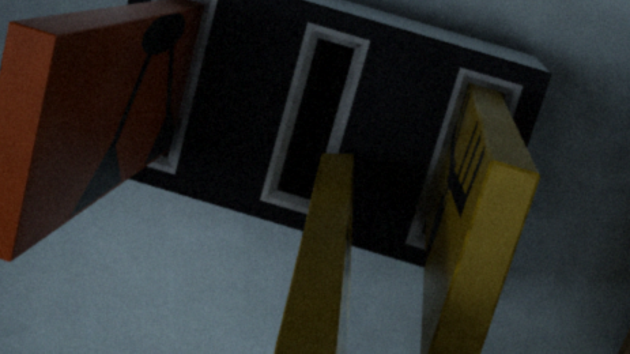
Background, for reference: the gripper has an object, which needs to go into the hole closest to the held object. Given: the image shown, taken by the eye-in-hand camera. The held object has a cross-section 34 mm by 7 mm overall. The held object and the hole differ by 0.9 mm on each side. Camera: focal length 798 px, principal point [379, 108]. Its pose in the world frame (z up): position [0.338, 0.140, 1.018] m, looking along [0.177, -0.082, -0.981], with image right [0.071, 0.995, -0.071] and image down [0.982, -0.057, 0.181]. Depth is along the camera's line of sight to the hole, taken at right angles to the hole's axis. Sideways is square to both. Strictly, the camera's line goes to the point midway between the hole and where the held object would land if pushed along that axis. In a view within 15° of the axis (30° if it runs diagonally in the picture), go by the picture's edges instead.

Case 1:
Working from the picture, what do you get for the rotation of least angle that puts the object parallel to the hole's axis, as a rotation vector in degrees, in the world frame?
[4, -1, 0]
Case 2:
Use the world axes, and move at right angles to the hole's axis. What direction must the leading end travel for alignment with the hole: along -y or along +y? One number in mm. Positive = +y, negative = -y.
-3
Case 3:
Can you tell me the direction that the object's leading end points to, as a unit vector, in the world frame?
[-0.03, -0.08, -1.00]
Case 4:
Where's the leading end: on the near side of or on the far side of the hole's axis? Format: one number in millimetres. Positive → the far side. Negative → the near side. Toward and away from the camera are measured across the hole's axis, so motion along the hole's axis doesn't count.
18
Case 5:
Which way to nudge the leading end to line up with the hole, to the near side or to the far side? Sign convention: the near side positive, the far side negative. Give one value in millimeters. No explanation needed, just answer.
18
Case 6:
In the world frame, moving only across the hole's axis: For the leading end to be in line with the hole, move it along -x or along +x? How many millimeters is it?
-x, 24 mm
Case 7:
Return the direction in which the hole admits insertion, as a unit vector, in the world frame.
[0.00, 0.00, -1.00]
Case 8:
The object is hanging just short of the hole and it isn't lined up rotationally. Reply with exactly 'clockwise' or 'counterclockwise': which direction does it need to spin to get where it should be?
clockwise
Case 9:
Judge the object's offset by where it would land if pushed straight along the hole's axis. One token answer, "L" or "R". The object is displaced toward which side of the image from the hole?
R
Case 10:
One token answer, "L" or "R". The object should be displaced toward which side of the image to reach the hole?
L
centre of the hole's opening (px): [313, 122]
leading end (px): [336, 227]
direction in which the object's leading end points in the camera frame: [-0.01, -0.20, 0.98]
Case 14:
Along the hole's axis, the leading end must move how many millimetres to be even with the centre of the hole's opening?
Hard to tell when looking along the axis: roughly 0 to 9 mm. A look from the side would help.
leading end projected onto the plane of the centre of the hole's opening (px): [337, 224]
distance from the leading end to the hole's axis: 24 mm
